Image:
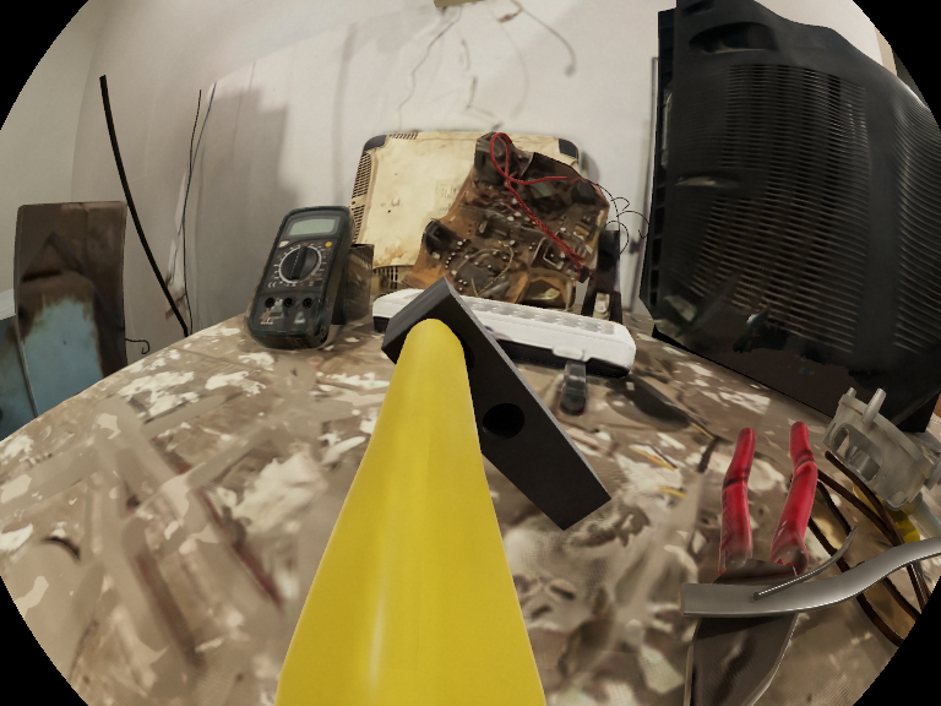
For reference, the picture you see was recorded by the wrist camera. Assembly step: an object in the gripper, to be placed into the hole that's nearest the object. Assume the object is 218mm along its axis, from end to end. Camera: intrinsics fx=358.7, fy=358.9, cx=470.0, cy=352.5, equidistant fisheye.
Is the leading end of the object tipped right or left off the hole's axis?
right
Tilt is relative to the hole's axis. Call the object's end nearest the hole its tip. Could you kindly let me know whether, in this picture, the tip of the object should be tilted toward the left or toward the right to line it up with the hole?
The tip should be tilted toward the left.
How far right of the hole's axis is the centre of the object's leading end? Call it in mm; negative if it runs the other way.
-2.3
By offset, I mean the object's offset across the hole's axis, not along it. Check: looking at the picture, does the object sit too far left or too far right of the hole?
Too far left
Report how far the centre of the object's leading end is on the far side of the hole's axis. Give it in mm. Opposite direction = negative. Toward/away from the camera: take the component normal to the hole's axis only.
-5.1
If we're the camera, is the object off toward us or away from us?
toward us
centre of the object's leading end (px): (434, 343)
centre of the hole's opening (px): (445, 356)
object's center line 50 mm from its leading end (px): (425, 471)
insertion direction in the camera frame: [-0.13, -0.36, 0.92]
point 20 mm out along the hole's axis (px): (451, 389)
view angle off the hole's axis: 22°
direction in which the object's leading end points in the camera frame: [-0.06, -0.38, 0.92]
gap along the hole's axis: 2.6 mm
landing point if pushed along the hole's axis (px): (434, 340)
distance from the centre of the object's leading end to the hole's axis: 5.6 mm
